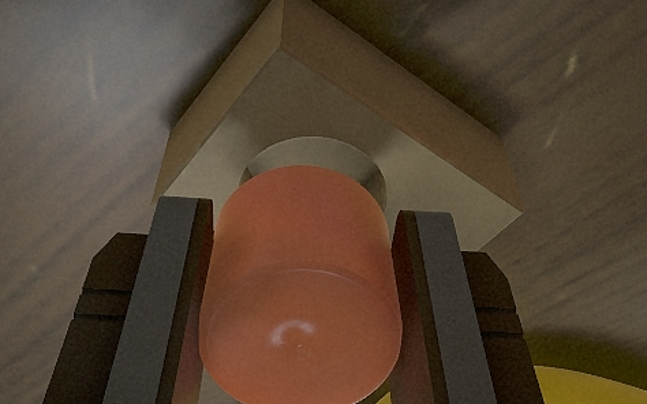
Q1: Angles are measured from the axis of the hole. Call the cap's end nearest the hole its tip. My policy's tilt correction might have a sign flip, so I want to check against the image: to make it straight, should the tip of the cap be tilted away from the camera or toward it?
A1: The tip should be tilted toward the camera.
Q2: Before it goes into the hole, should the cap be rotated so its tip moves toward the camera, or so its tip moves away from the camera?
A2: It should be rotated so its tip moves toward the camera.
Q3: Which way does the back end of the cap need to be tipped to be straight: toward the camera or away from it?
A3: The back end needs to be tipped away from the camera.
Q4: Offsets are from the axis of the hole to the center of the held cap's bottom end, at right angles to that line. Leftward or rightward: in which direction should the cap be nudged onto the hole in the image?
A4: Rightward
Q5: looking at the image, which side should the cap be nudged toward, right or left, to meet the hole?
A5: right
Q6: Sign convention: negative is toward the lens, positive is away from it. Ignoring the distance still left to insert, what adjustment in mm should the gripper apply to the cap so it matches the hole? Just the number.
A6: 9.9
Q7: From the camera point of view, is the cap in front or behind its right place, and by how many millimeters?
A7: In front, 9.9 mm
